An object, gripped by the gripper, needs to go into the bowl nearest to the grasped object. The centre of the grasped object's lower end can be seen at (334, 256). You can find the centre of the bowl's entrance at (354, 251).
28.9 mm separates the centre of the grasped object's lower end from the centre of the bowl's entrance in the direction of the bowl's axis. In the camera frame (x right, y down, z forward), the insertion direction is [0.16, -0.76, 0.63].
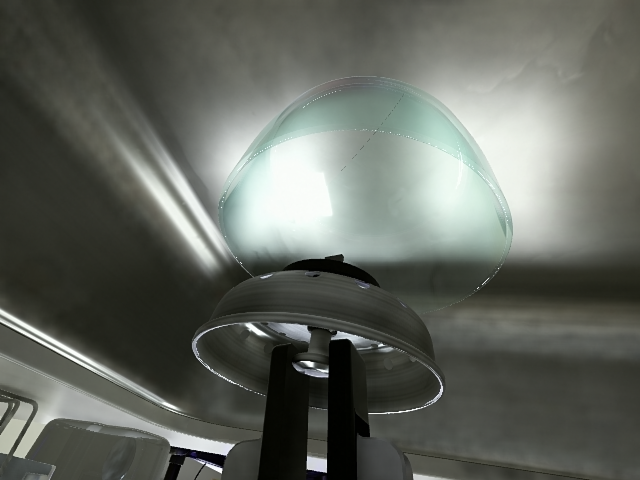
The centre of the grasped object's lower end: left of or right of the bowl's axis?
Left

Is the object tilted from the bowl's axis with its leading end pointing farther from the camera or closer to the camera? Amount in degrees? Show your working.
Leading end at (334, 256)
30 mm back along its center line: (323, 323)
If it were straight, that would be at (323, 323)
The difference has a component of 0.4 px farther from the camera
At about 1.24 px/mm, that's 0.4 / 1.24 = 0.3 mm
Its back end leans asin(0.3 / 30) = 1° that way, so its leading end points closer to the camera
=> Closer, 1°

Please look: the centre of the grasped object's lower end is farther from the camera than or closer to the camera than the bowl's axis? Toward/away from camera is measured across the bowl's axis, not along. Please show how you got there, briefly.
Leading end at (334, 256), bowl at (354, 251)
Gap along the axis ≈ 28.9 mm
Pushed straight in, it lands at (342, 208)
Its miss has a component of 40.9 px closer to the camera
Scale that way ≈ 1.31 px/mm
Offset = 40.9 / 1.31 = 31.2 mm
=> Closer
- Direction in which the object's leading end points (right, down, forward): [0.16, -0.77, 0.62]
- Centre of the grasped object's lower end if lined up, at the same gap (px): (349, 298)
